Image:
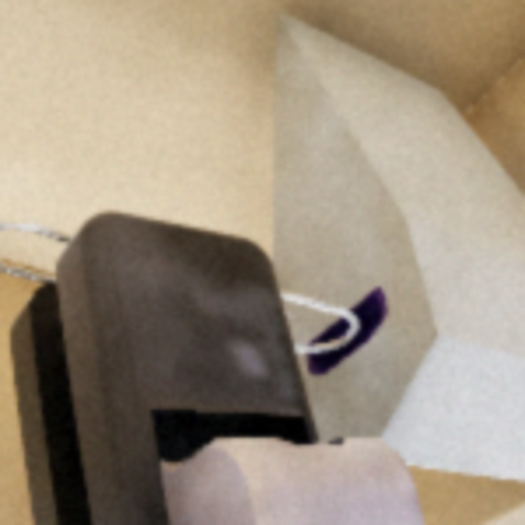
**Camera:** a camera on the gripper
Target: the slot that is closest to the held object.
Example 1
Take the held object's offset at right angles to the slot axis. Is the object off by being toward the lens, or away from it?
Toward the lens, 4.5 mm.

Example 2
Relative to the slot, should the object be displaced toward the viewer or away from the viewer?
Away from the viewer
